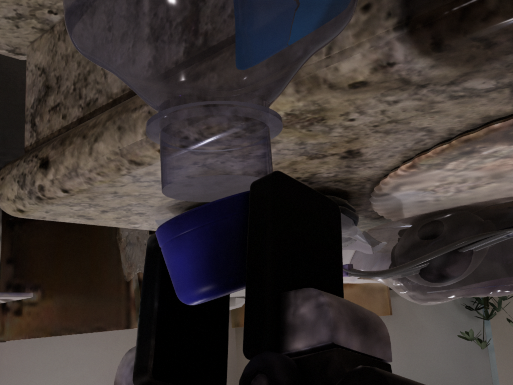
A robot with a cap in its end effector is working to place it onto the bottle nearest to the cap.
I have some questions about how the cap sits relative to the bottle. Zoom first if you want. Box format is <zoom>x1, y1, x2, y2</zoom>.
<zoom>90, 145, 330, 385</zoom>
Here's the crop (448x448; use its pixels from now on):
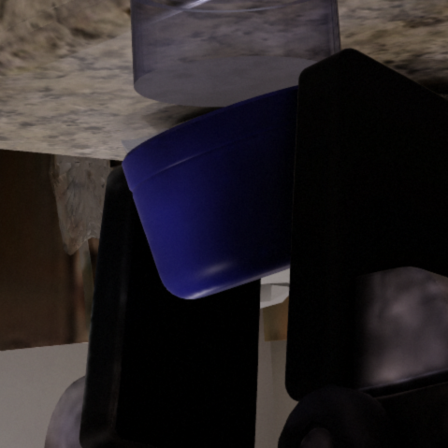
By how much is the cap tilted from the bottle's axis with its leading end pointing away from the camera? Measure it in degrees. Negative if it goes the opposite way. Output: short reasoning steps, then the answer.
If it were straight, the cap would be seen about 78° from end-on
It's seen about 81° from end-on
Its back end leans 81 - 78 = 3° farther from the camera, so its leading end points closer to the camera
=> -3
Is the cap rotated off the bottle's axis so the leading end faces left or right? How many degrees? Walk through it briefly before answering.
Leading end at (242, 121)
10 mm back along its center line: (268, 199)
If it were straight, that would be at (247, 202)
The difference has a component of 22.1 px right
At about 8.31 px/mm, that's 22.1 / 8.31 = 2.7 mm
Its back end leans asin(2.7 / 10) = 16° that way, so its leading end points left
=> Left, 16°
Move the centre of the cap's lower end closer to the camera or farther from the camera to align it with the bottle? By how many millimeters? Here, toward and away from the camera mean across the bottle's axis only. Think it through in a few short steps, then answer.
Leading end at (242, 121), bottle at (239, 83)
Gap along the axis ≈ 4.9 mm
Pushed straight on, it lands at (240, 82)
Its miss has a component of 1.0 px closer to the camera
Scale that way ≈ 1.96 px/mm
Offset = 1.0 / 1.96 = 0.5 mm
=> Farther, 0.5 mm
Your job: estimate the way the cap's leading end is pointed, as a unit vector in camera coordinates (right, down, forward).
[-0.33, -0.93, 0.16]
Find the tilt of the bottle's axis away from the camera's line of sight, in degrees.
76°
